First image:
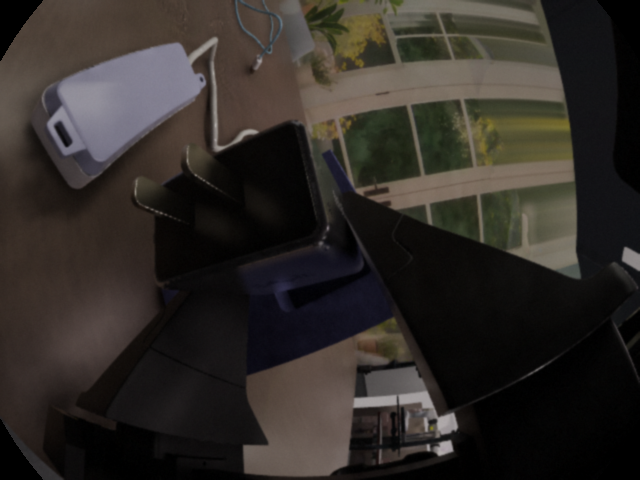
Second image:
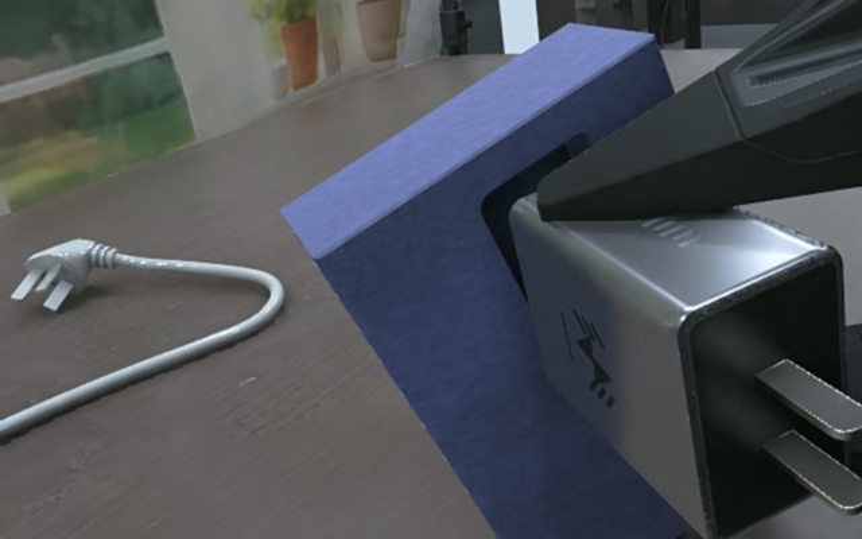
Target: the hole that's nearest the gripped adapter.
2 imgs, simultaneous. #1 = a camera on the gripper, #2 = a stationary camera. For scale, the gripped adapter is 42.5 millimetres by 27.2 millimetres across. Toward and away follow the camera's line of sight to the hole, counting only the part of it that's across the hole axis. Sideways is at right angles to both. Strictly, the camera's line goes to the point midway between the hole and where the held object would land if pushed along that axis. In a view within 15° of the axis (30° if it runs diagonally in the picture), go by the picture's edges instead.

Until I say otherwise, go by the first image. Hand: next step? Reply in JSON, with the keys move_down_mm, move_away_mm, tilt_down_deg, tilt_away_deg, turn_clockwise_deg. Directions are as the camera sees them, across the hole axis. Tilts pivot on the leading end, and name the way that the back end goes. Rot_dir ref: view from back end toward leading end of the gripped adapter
{"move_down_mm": 3.1, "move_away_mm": -2.4, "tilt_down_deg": 0, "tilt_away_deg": -1, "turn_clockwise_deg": -12}

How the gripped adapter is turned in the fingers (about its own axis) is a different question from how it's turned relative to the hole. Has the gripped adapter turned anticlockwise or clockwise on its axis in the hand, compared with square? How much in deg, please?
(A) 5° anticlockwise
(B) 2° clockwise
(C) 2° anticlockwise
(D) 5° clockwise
D
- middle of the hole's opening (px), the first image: (313, 263)
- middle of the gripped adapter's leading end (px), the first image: (302, 250)
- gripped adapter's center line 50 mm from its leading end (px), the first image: (221, 208)
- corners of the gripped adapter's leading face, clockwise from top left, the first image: (250, 232), (347, 201), (366, 270), (260, 296)
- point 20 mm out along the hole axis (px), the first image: (298, 257)
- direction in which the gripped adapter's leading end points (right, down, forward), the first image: [0.27, 0.21, 0.94]
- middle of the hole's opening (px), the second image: (573, 248)
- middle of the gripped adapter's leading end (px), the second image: (587, 275)
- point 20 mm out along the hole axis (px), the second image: (625, 280)
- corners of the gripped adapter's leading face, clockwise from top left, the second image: (502, 203), (631, 151), (660, 337), (548, 389)
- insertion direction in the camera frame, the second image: [-0.35, -0.33, 0.88]
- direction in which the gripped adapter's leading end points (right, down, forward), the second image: [-0.34, -0.35, 0.87]
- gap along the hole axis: 12.6 mm
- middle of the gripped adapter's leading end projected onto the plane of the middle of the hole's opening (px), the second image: (556, 255)
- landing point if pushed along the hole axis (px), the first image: (312, 254)
